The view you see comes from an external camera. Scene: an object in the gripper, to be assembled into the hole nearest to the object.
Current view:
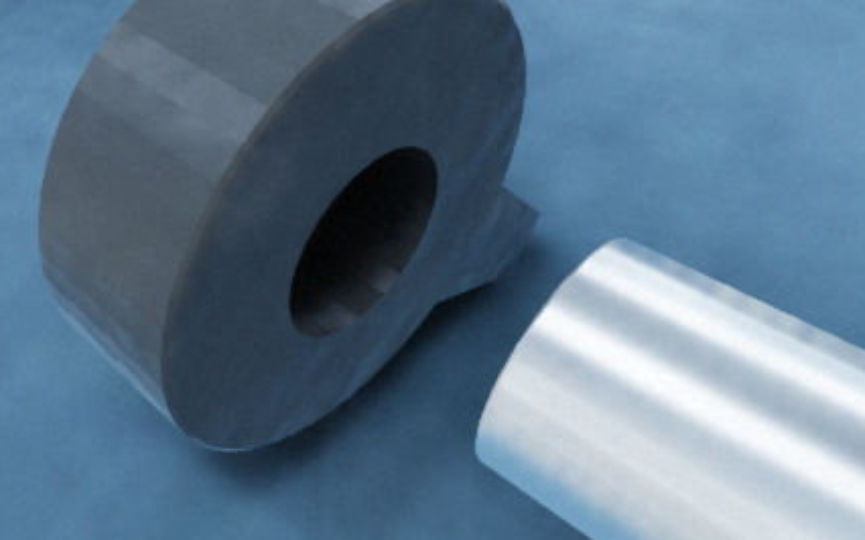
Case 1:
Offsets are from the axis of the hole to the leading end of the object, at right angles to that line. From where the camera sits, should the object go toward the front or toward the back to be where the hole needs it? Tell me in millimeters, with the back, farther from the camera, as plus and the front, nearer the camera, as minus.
+10.9 mm
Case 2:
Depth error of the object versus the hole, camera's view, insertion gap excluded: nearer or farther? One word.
nearer
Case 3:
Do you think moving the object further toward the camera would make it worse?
Yes
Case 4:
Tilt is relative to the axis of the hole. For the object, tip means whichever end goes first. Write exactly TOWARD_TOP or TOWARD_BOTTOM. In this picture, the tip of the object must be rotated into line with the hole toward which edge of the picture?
TOWARD_TOP
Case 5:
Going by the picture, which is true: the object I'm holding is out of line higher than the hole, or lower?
higher
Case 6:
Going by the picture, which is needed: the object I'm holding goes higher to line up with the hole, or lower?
lower
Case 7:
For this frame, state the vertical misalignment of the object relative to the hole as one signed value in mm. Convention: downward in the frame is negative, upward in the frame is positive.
+1.5 mm
